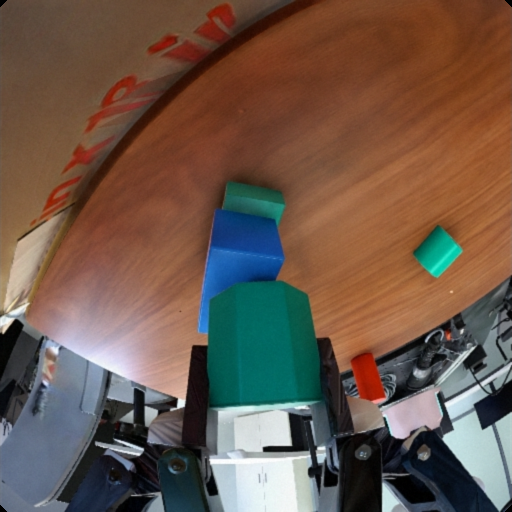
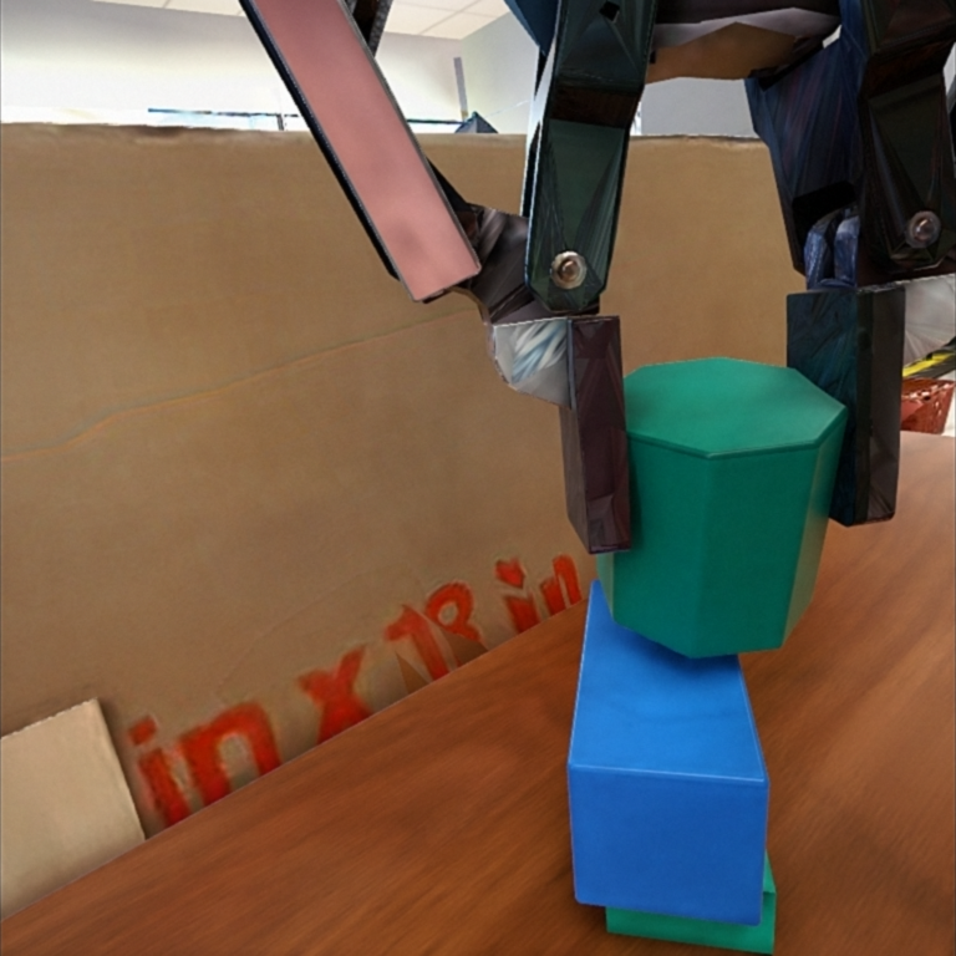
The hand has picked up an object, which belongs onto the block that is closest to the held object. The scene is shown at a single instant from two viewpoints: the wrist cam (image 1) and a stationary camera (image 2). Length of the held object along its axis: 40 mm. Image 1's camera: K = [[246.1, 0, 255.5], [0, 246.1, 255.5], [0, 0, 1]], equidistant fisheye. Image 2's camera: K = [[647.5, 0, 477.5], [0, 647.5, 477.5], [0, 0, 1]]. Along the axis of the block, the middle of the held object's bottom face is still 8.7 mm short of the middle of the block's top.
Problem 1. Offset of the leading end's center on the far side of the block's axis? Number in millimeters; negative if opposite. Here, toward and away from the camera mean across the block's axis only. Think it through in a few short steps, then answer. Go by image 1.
Image 1: leading end at [258, 305], block at [233, 302]
Image 2: leading end at [698, 586], block at [658, 654]
Let g be the gap along the axis, d the offset away from image 1's camera, and s the offset to the right in image 1
s ≈ 10.4 mm
In image 1 it looks 1.1 mm out along the axis: 0.78 g + 0.62 d - 0.04 s = 1.1
In image 2 it looks 13.4 mm out along the axis: 0.82 g - 0.55 d + 0.15 s = 13.4
Solving: g = 8.7 mm, d = -8.5 mm
So: -8.5
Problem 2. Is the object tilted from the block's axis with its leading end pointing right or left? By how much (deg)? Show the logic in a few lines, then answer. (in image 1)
Leading end at [258, 305]
30 mm back along its center line: [264, 380]
If it were straight, that would be at [264, 376]
The difference has a component of 0.2 px right
At about 2.95 px/mm, that's 0.2 / 2.95 = 0.1 mm
Its tail end leans asin(0.1 / 30) = 0° that way
So: 0°
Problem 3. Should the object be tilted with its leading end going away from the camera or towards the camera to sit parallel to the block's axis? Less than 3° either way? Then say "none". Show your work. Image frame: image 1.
If it were straight, the object would be seen about 52° from end-on
It's seen about 63° from end-on
Its tail end leans 63 - 52 = 11° away from the camera, so its leading end points towards the camera
So: Away
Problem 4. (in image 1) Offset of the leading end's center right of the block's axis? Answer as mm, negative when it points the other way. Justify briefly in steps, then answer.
Leading end at [258, 305], block at [233, 302]
Gap along the axis ≈ 8.7 mm
Pushed straight on, it lands at [257, 289]
Its miss has a component of 24.0 px right
Scale that way ≈ 2.3 px/mm
Offset = 24.0 / 2.3 = 10.4 mm
So: 10.4
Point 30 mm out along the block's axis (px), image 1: [234, 364]
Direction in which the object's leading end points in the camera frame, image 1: [-0.06, -0.78, 0.62]
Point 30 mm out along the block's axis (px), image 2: [656, 507]
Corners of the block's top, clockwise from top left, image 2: [590, 577], [721, 579], [772, 783], [565, 765]
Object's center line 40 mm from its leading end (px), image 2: [716, 399]
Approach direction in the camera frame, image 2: [0.10, 0.94, 0.32]
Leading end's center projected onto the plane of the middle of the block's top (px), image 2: [698, 624]
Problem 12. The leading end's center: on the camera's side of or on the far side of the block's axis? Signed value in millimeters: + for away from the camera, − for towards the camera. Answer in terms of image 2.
11.3
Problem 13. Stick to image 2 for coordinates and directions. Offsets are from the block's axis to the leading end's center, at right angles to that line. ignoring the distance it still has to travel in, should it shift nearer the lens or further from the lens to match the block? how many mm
nearer the lens, 11.3 mm
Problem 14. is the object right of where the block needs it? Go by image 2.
yes
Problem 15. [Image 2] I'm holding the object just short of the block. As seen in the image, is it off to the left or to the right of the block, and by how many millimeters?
To the right, 7.4 mm
